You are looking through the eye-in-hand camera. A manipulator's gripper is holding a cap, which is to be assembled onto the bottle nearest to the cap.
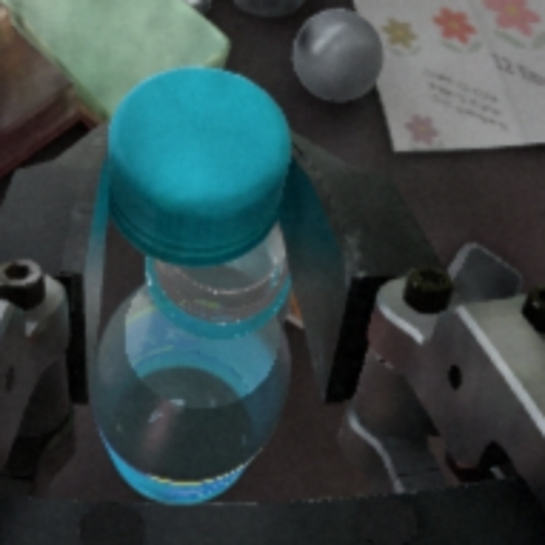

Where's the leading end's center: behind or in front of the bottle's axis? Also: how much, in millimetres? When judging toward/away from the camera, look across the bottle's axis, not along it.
6 mm behind

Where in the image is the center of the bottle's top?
(226, 236)

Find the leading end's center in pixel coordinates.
(194, 188)

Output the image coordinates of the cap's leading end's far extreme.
(207, 118)

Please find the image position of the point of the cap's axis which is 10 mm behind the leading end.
(198, 156)

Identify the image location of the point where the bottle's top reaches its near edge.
(215, 298)

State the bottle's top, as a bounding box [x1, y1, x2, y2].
[160, 179, 291, 298]

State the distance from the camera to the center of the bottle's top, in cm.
12.7 cm

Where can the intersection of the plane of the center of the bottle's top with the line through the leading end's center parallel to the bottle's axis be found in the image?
(192, 201)
